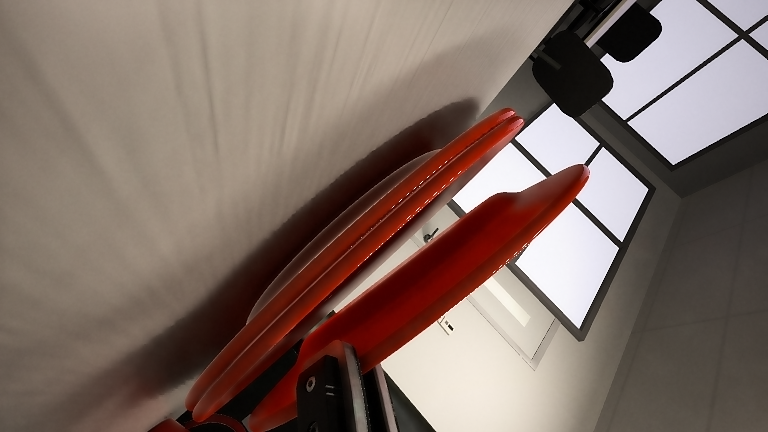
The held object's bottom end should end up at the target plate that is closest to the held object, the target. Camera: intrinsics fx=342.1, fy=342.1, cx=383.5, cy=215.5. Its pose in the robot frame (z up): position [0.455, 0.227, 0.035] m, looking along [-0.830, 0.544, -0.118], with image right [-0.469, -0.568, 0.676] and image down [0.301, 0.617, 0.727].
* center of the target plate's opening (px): [376, 265]
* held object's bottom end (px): [400, 264]
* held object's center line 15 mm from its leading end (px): [413, 281]
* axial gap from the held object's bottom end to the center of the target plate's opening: 11.6 mm
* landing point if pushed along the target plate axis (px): [390, 252]
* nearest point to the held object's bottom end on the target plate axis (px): [387, 277]
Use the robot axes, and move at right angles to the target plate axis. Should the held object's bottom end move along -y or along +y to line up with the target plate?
+y
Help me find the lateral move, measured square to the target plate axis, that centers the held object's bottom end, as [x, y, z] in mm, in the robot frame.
[15.3, 4.9, 0.0]
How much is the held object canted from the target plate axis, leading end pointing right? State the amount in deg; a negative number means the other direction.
+5.6
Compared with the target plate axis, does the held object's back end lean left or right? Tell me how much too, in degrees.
5.6° left
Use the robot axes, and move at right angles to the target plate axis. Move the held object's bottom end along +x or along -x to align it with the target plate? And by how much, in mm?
15.3 mm +x
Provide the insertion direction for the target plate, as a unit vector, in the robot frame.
[0.00, 0.00, -1.00]
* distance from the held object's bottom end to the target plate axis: 16.1 mm
